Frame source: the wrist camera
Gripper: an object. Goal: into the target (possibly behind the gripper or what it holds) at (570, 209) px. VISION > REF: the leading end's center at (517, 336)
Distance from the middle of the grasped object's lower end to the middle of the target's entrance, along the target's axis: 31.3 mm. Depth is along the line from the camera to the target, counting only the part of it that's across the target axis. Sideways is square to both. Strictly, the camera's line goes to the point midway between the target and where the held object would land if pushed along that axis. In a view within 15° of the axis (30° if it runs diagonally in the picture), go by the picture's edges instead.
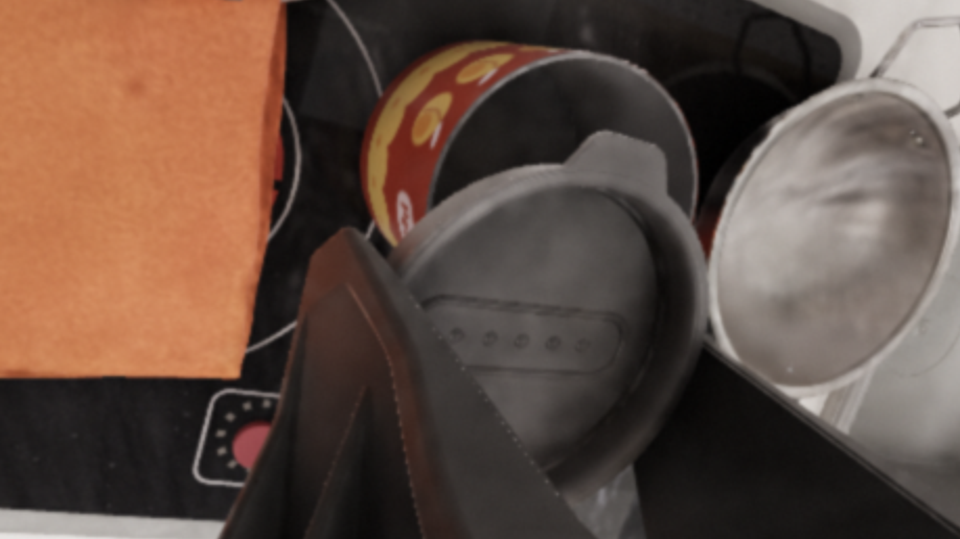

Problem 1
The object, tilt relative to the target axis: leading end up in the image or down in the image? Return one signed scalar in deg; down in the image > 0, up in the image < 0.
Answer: -1
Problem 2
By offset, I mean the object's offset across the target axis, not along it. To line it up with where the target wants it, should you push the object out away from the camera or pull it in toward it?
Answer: Push out
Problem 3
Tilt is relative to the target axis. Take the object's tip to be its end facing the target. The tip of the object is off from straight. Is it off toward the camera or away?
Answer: toward
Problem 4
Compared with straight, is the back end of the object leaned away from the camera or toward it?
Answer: Away from the camera
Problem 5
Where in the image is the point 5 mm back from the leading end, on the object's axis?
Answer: (532, 350)
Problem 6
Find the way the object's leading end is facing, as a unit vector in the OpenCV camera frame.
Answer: [-0.42, -0.37, 0.83]
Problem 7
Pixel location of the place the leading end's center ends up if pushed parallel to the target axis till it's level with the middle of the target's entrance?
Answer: (452, 277)
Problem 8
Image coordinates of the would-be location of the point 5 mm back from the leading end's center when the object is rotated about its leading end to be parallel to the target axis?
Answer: (530, 348)
